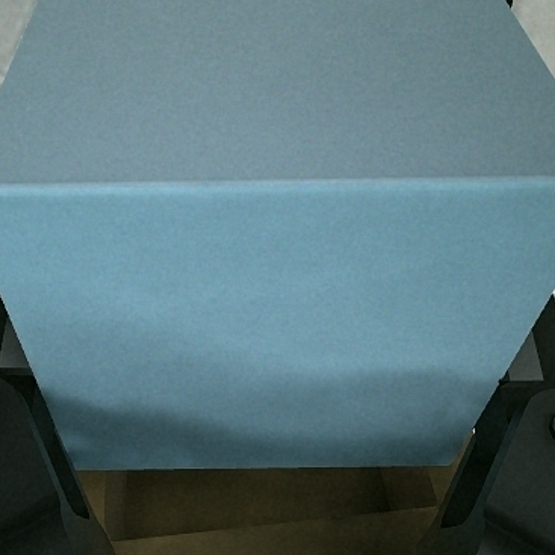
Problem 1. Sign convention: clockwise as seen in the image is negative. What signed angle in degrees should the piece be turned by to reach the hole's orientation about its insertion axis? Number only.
6
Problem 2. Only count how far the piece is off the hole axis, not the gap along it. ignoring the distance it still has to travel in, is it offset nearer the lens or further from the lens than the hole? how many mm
nearer the lens, 3.5 mm
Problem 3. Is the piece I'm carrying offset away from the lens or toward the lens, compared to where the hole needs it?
It's offset toward the lens.
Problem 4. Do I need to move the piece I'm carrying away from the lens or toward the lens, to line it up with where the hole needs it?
I need to move it away from the lens.
